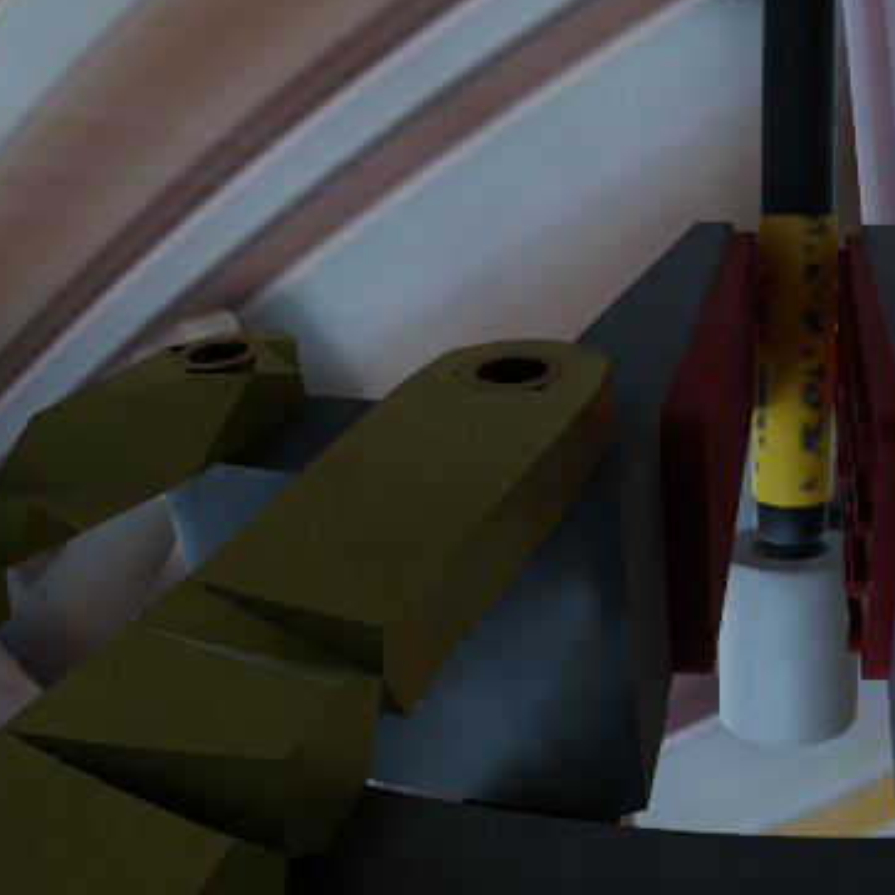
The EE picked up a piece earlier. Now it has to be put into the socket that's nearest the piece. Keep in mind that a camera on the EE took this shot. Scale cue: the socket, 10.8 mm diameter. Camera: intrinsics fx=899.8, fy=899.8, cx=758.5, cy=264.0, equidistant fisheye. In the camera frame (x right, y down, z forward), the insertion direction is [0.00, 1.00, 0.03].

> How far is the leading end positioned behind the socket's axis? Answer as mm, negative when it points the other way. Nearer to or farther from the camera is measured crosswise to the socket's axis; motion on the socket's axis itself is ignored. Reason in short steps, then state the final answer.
Leading end at (791, 535), socket at (789, 546)
Gap along the axis ≈ 4.7 mm
Pushed straight in, it lands at (791, 569)
Its miss has a component of 22.9 px toward the viewer
Scale that way ≈ 2.56 px/mm
Offset = 22.9 / 2.56 = 8.9 mm
Answer: -8.9

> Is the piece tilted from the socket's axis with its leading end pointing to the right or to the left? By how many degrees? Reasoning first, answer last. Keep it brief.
Leading end at (791, 535)
50 mm back along its center line: (798, 137)
If it were straight, that would be at (790, 137)
The difference has a component of 7.5 px to the right
At about 8.19 px/mm, that's 7.5 / 8.19 = 0.9 mm
Its rear end leans asin(0.9 / 50) = 1° that way, so its leading end points to the left
Answer: left, 1°

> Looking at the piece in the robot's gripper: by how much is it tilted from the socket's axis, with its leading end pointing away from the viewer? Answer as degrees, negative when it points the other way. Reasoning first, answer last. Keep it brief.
If it were straight, the piece would be seen about 71° from end-on
It's seen about 71° from end-on
Its rear end leans 71 - 71 = 0°
Answer: 0

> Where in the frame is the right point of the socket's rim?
(828, 546)

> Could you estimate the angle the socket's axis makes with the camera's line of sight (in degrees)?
70°

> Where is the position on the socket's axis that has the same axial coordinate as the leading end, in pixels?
(789, 515)
